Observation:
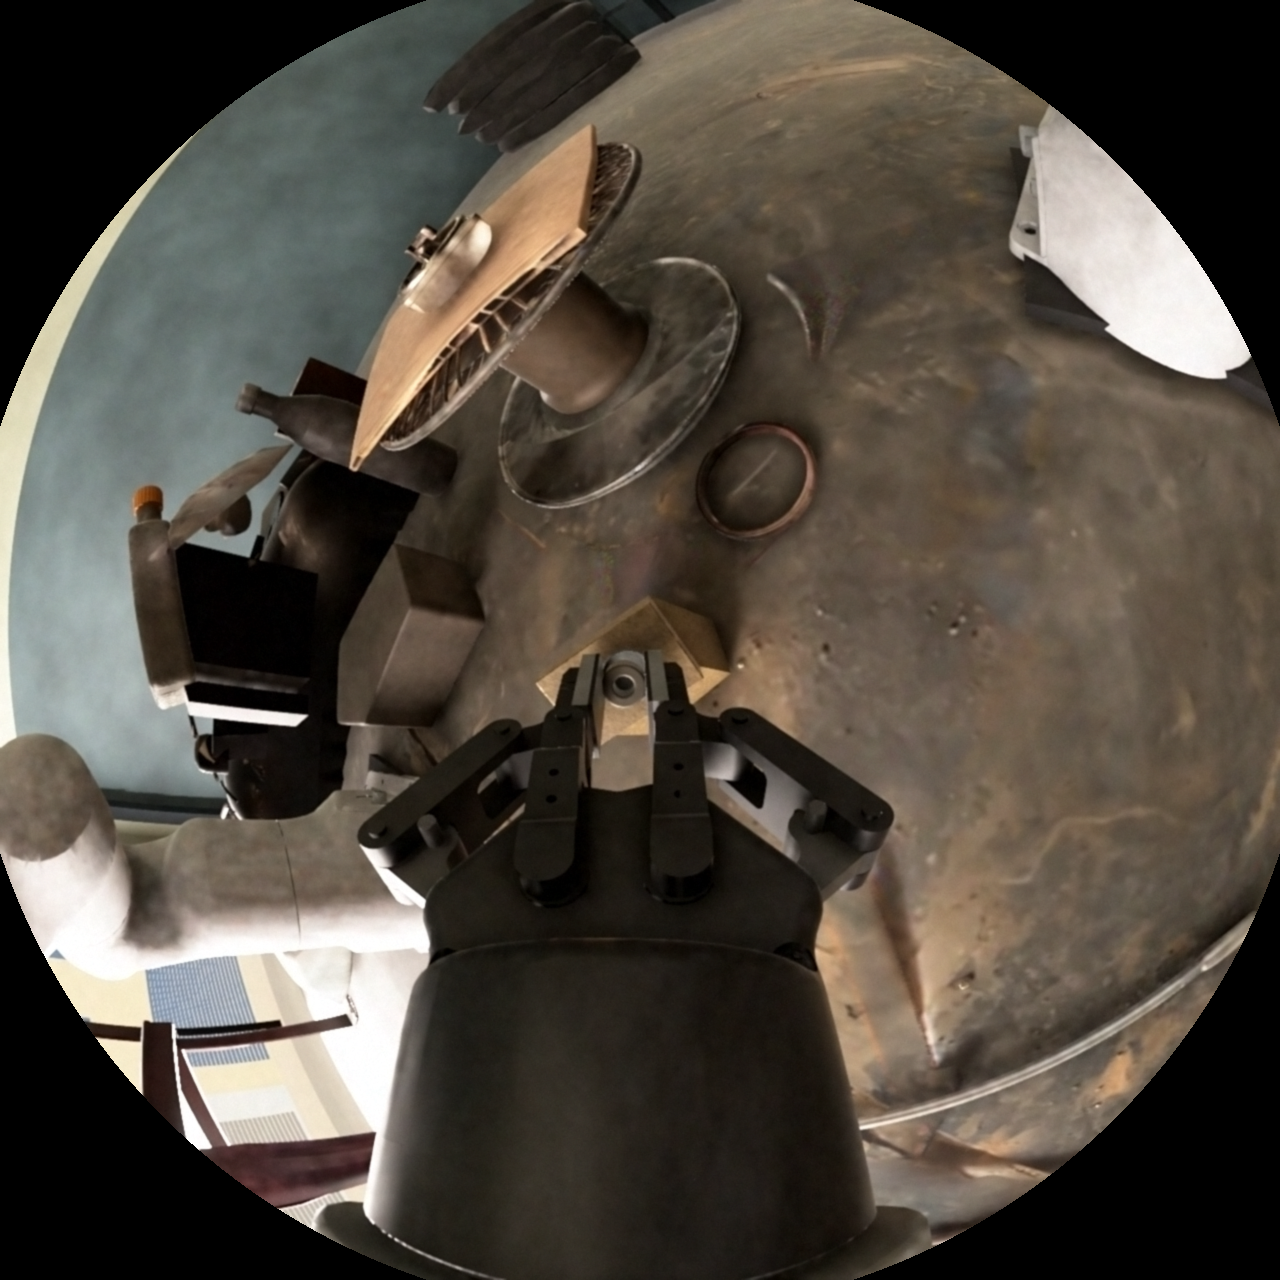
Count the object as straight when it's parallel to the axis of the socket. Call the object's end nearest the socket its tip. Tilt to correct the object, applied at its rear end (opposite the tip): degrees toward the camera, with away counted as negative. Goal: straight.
-7°
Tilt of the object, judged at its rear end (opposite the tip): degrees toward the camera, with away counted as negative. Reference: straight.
7°
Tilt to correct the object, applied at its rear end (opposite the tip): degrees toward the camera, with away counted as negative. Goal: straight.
-7°
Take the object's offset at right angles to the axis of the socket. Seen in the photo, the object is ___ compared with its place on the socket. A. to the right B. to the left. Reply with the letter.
B
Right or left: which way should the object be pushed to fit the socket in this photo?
It should be pushed to the right.
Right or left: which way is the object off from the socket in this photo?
It's off to the left.
